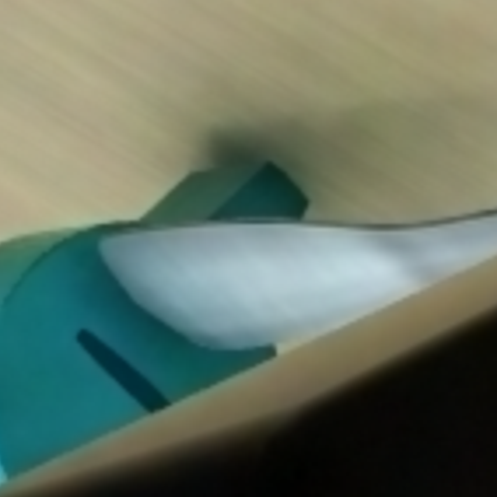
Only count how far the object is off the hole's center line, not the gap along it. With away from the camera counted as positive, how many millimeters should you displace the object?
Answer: 1 mm

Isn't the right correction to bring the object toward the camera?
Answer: No

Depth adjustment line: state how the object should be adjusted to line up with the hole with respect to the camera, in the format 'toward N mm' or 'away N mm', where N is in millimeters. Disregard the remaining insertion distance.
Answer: away 1 mm

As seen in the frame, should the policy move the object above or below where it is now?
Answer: Below

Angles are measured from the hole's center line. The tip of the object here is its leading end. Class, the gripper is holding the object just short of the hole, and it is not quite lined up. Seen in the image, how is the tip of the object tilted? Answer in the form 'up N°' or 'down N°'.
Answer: down 2.6°
